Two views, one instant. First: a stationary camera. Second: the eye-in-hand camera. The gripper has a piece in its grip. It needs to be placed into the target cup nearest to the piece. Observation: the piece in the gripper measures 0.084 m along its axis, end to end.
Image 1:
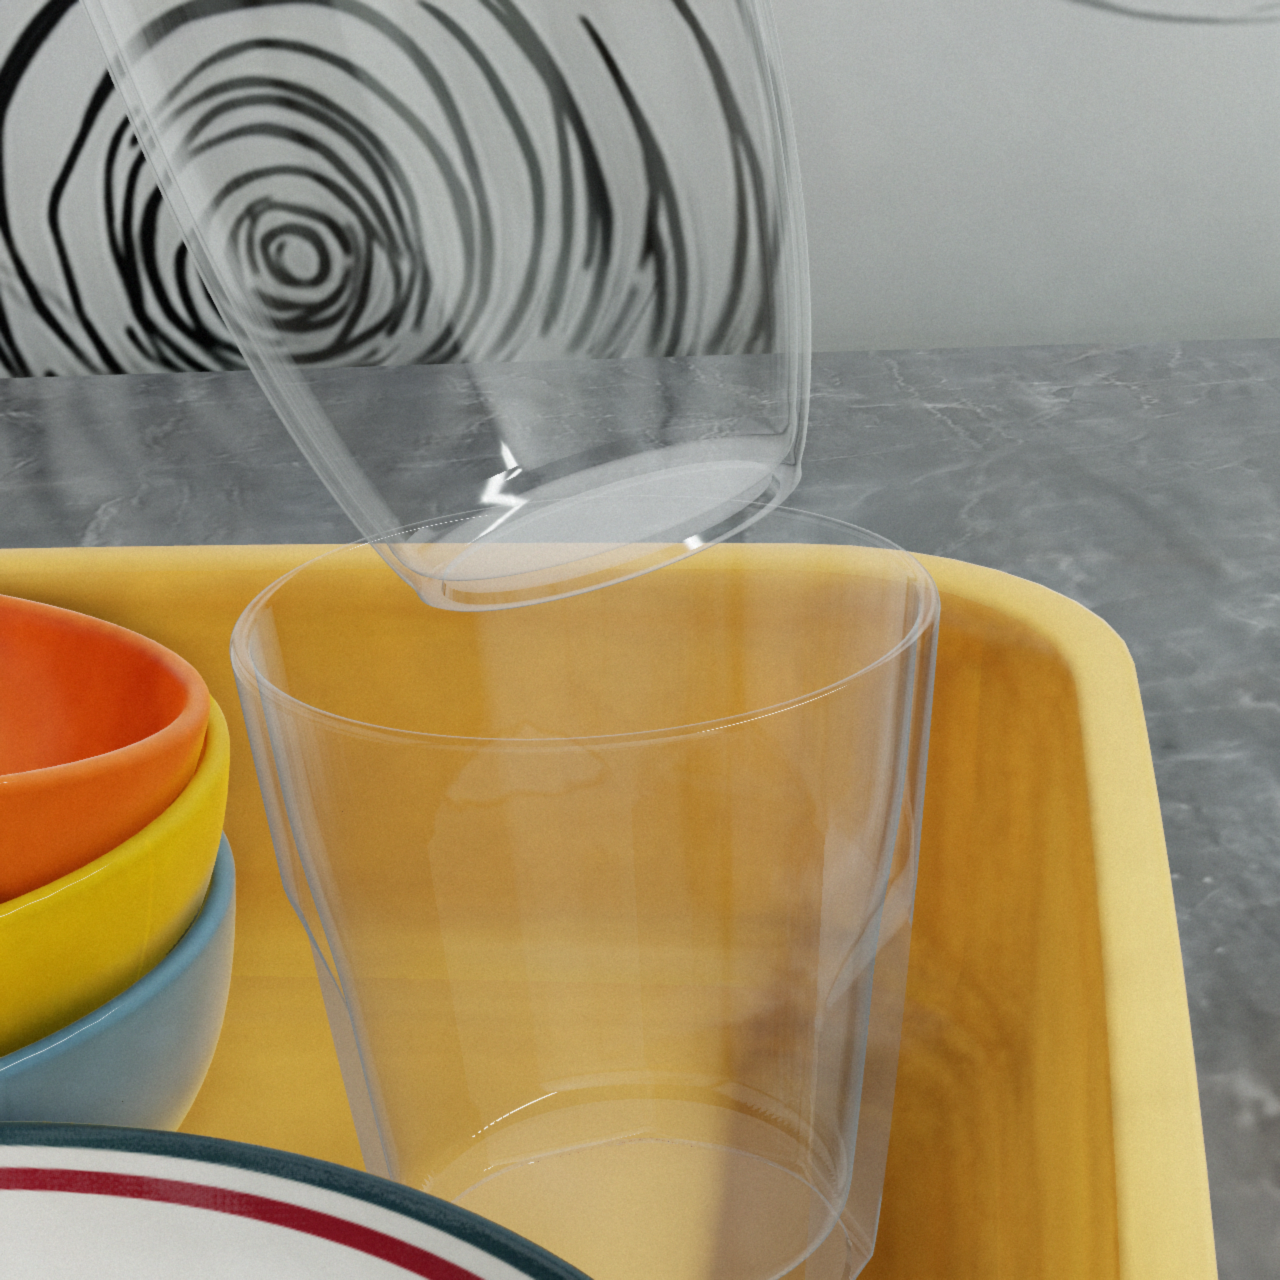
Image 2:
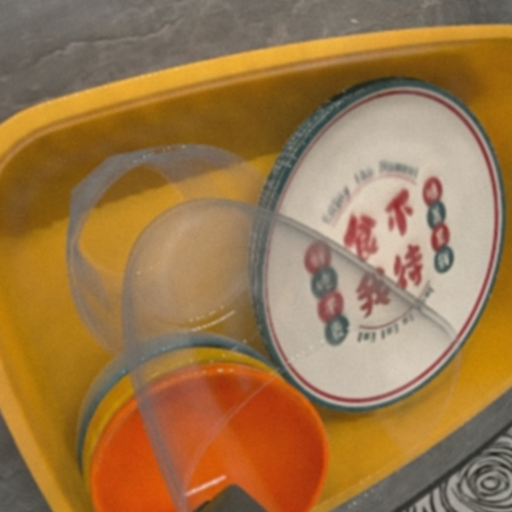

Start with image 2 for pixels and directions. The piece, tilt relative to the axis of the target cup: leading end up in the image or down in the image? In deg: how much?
Up, 15°
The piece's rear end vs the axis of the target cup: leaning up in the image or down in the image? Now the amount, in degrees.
Down, 15°
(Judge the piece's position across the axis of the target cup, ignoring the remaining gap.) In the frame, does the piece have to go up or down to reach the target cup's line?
It has to go down in the frame.
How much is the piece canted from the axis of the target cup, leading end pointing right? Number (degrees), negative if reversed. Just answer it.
-1
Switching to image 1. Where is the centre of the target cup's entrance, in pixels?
[584, 605]
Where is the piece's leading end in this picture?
[610, 534]
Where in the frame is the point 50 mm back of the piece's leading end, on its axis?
[474, 120]
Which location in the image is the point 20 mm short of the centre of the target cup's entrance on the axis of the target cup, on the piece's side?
[572, 442]
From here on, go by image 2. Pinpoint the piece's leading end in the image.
[194, 262]
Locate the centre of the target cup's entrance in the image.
[188, 265]
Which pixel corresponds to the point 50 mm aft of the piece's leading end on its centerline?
[265, 358]
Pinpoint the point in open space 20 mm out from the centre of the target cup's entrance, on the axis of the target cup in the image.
[211, 282]
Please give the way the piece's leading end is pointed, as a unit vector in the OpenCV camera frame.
[-0.42, -0.44, 0.80]
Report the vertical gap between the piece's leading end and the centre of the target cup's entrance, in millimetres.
9 mm
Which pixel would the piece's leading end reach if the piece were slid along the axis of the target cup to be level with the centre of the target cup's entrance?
[185, 256]
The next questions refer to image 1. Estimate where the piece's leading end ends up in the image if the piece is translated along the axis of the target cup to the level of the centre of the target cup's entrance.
[614, 603]
